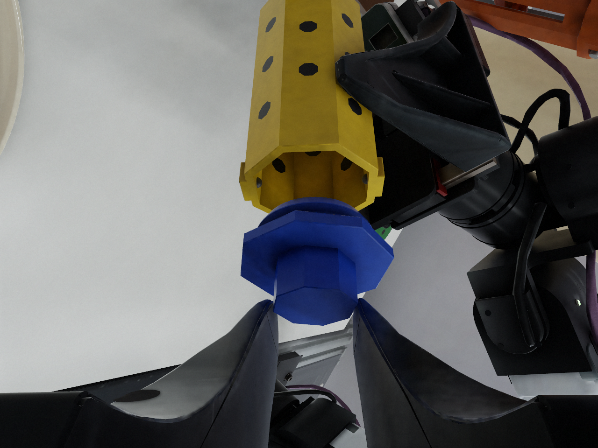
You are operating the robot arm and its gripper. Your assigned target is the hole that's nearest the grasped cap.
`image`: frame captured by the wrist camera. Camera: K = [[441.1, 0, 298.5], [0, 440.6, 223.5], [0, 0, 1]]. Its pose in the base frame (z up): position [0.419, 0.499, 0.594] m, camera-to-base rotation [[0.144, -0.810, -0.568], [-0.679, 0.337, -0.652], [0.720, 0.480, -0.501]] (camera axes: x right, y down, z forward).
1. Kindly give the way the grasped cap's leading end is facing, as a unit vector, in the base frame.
[0.30, -0.68, -0.67]
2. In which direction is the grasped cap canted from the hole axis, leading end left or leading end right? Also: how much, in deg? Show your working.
Leading end at (314, 229)
20 mm back along its center line: (314, 281)
If it were straight, that would be at (314, 284)
The difference has a component of 0.5 px left
At about 3.22 px/mm, that's 0.5 / 3.22 = 0.2 mm
Its tail end leans asin(0.2 / 20) = 1° that way, so its leading end points right
Final answer: Right, 1 degree
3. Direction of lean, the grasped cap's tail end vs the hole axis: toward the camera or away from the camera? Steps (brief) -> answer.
If it were straight, the grasped cap would be seen about 58° from end-on
It's seen about 53° from end-on
Its tail end leans 58 - 53 = 5° toward the camera, so its leading end points away from the camera
Final answer: Toward
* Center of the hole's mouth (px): (311, 189)
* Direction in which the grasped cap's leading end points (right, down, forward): [0.02, -0.79, 0.61]
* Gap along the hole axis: 17.6 mm
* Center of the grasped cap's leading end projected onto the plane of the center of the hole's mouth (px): (313, 188)
